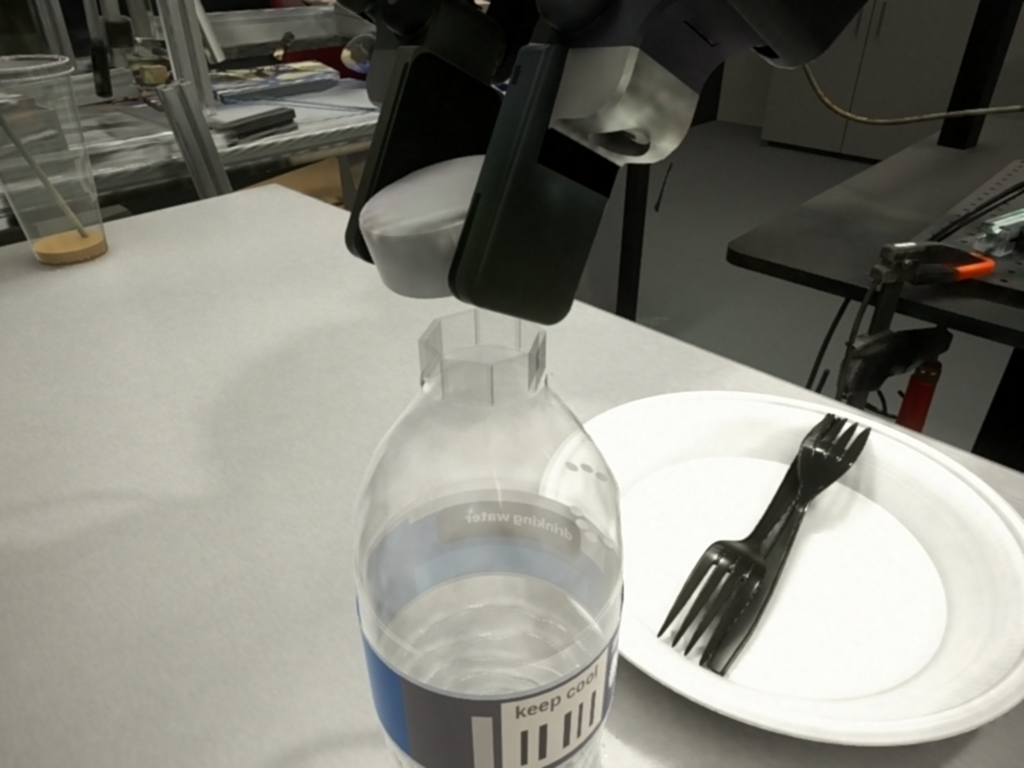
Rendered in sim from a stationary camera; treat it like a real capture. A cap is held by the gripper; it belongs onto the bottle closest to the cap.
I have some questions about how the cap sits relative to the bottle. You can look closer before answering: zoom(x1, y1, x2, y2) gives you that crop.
zoom(320, 120, 620, 420)
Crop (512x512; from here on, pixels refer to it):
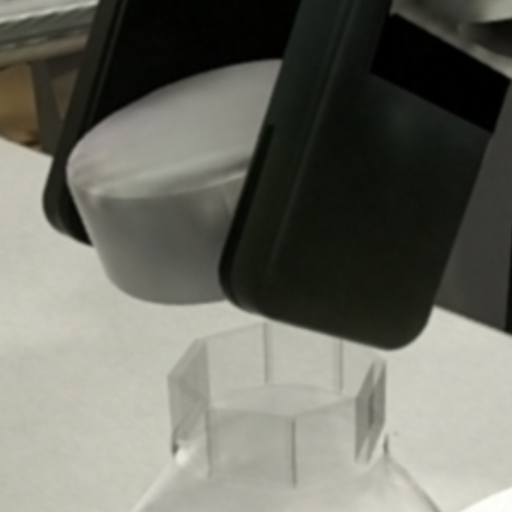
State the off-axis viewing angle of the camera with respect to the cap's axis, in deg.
65
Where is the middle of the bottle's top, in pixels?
(277, 368)
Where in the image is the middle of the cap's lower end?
(244, 229)
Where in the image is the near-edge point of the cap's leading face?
(248, 301)
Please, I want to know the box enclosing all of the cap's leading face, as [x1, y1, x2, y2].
[105, 160, 386, 310]
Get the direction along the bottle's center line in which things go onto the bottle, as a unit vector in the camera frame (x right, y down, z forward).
[0.01, 0.85, 0.53]
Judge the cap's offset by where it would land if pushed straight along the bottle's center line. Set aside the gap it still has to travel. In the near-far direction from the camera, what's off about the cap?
It's too near the camera.
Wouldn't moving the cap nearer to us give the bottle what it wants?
No
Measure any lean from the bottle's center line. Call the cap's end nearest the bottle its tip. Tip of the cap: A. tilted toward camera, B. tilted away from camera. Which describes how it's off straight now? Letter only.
B
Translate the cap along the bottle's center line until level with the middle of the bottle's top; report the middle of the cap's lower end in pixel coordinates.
(251, 376)
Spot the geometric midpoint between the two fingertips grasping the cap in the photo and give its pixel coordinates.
(217, 284)
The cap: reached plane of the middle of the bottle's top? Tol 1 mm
No
